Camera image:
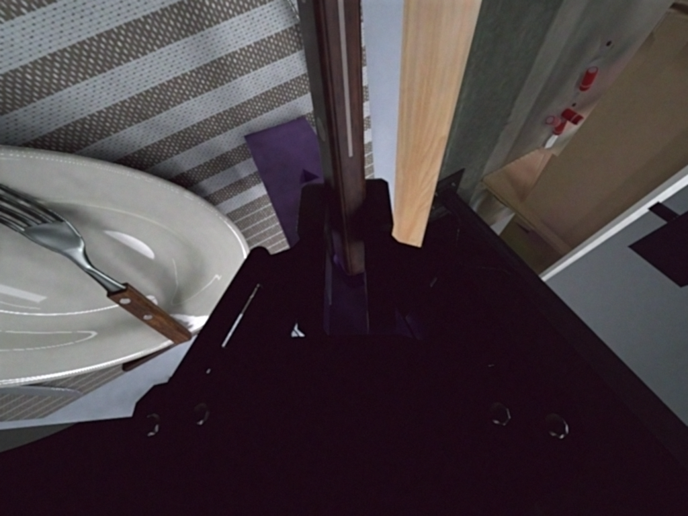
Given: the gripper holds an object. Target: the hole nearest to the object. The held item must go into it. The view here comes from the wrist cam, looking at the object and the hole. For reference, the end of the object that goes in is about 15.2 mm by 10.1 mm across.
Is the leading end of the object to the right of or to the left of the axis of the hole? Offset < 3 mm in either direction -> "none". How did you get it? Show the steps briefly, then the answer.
Leading end at [351, 263], hole at [354, 265]
Gap along the axis ≈ 2.5 mm
Pushed straight in, it lands at [351, 266]
Its miss has a component of 3.7 px left
Scale that way ≈ 2.27 px/mm
Offset = 3.7 / 2.27 = 1.6 mm
So: none

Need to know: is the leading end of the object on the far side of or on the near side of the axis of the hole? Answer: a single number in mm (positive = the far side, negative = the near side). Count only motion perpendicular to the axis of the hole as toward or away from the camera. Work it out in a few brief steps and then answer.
Leading end at [351, 263], hole at [354, 265]
Gap along the axis ≈ 2.5 mm
Pushed straight in, it lands at [351, 266]
Its miss has a component of 0.6 px to the near side
Scale that way ≈ 2.01 px/mm
Offset = 0.6 / 2.01 = 0.3 mm
So: -0.3

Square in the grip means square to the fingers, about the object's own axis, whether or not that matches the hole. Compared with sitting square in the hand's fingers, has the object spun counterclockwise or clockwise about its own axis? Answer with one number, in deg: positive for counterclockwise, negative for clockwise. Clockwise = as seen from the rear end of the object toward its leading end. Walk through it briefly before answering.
Across its leading end, its midline runs from [342, 267] to [360, 260]
Square in the fingers, that would run from [341, 263] to [361, 263]
So it's rolled about 24° counterclockwise
So: 24

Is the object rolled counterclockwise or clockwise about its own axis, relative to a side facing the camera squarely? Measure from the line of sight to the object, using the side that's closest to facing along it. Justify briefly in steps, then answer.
Across its leading end, its midline runs from [342, 267] to [360, 260]
Square to the camera, that would run from [341, 264] to [361, 262]
So it's rolled about 21° counterclockwise
So: counterclockwise

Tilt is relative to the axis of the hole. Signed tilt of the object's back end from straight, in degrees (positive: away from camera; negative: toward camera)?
+8°

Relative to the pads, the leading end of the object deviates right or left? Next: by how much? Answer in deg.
0 degrees

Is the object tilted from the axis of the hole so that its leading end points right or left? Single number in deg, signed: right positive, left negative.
2

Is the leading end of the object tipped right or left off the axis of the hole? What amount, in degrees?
right, 2 degrees
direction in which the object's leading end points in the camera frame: [0.07, 0.61, 0.79]
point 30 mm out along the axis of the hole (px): [354, 224]
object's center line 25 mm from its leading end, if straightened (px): [349, 229]
